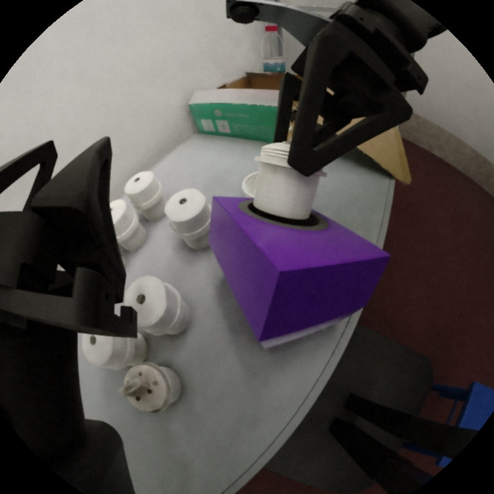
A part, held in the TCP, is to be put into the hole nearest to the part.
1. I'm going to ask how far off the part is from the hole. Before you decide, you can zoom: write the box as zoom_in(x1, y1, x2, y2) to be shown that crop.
zoom_in(210, 130, 350, 270)
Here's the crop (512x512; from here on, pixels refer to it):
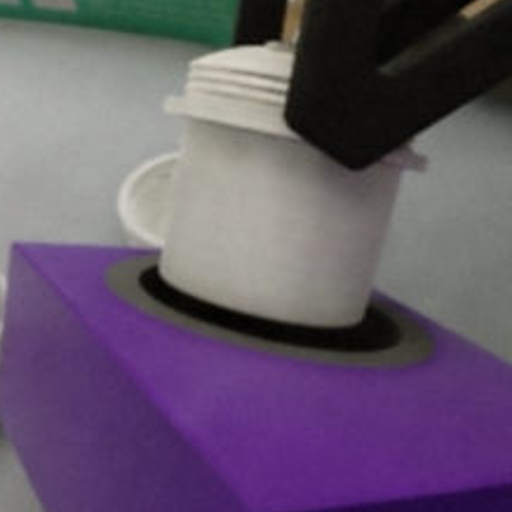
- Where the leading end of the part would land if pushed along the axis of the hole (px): (259, 299)
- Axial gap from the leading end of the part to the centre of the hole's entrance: 1 mm
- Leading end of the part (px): (261, 293)
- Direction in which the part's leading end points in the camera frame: [-0.17, 0.89, 0.41]
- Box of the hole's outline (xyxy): [138, 262, 403, 352]

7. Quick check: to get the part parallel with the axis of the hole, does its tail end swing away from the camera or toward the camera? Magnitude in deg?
2° toward

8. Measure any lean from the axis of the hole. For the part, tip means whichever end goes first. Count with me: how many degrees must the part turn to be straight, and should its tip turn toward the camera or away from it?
2 degrees, away from the camera.
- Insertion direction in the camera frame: [-0.15, 0.89, 0.44]
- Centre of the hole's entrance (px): (272, 300)
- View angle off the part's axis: 78°

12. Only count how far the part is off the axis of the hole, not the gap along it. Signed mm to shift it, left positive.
-2 mm

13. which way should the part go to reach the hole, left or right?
right
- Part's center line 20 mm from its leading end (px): (284, 191)
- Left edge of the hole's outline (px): (141, 272)
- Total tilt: 2°
